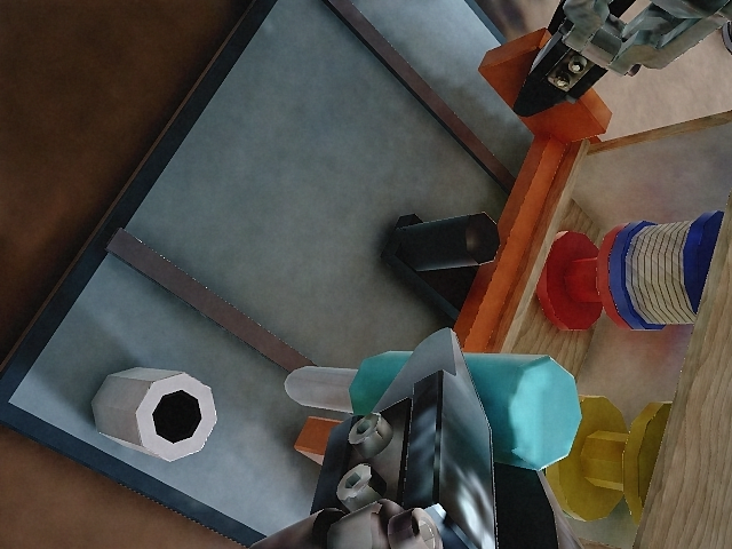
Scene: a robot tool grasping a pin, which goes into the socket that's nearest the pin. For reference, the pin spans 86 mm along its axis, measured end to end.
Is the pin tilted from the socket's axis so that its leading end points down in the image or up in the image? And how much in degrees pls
1° up

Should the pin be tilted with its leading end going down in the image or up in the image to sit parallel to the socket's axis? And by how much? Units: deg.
1° down

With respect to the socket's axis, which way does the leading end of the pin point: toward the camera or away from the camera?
away

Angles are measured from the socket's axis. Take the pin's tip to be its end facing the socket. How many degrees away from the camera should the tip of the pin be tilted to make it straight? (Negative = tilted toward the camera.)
-4°

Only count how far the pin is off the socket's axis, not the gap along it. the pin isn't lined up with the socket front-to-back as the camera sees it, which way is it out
back, away from the camera

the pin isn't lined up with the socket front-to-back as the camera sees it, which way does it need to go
forward, toward the camera

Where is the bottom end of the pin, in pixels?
(293, 384)

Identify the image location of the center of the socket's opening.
(177, 416)

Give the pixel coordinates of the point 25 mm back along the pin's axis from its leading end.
(344, 389)

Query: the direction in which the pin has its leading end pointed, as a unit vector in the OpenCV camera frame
[-0.55, 0.07, 0.83]

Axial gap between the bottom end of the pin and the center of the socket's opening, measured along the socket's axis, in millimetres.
25.3 mm

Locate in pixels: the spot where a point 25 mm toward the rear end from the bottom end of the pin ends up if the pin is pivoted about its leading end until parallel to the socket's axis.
(350, 389)

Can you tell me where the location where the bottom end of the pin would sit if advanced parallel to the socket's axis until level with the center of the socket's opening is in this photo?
(246, 379)

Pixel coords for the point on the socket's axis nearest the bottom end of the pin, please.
(220, 425)
